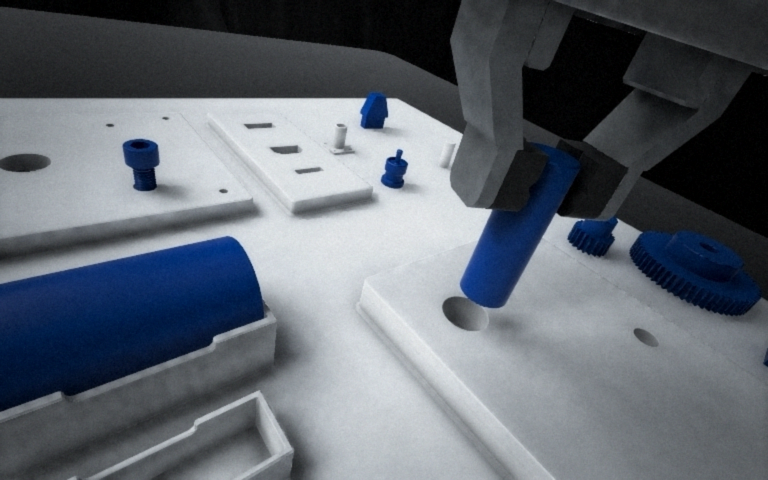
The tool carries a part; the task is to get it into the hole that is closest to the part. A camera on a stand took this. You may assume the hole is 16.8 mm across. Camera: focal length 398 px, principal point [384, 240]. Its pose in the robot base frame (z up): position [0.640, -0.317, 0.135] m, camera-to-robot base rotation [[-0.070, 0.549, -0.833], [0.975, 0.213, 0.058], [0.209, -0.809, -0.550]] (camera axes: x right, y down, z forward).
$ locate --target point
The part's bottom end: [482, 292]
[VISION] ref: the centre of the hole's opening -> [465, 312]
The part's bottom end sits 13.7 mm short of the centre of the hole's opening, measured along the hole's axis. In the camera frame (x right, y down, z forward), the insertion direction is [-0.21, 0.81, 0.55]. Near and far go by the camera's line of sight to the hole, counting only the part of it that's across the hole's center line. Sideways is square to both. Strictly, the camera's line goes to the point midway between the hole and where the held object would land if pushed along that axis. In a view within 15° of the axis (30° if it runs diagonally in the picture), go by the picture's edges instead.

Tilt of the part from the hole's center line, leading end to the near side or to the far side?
Near side

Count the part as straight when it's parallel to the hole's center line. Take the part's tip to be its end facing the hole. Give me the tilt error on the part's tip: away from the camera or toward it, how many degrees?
Toward the camera, 2°

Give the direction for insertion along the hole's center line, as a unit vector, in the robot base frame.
[0.00, 0.00, -1.00]

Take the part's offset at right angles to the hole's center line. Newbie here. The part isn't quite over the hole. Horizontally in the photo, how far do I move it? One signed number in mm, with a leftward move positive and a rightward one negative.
+2.3 mm

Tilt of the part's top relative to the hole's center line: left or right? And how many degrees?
1 deg right

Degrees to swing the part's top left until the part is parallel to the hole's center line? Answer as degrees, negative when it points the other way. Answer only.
+1

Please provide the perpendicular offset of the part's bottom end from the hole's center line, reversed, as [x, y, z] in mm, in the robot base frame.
[-3.8, -0.9, 0.0]

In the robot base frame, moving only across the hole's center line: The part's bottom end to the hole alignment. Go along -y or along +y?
-y

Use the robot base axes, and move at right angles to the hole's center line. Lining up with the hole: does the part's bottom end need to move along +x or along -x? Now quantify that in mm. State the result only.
3.8 mm -x

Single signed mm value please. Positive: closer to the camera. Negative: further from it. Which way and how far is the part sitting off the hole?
3.2
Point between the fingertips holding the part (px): [525, 207]
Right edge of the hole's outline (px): [487, 323]
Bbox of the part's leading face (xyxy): [459, 276, 506, 309]
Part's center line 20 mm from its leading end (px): [507, 242]
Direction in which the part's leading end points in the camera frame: [-0.24, 0.81, 0.53]
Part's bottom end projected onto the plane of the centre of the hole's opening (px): [469, 320]
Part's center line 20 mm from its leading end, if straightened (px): [505, 243]
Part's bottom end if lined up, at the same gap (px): [478, 284]
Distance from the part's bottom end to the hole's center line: 3.9 mm
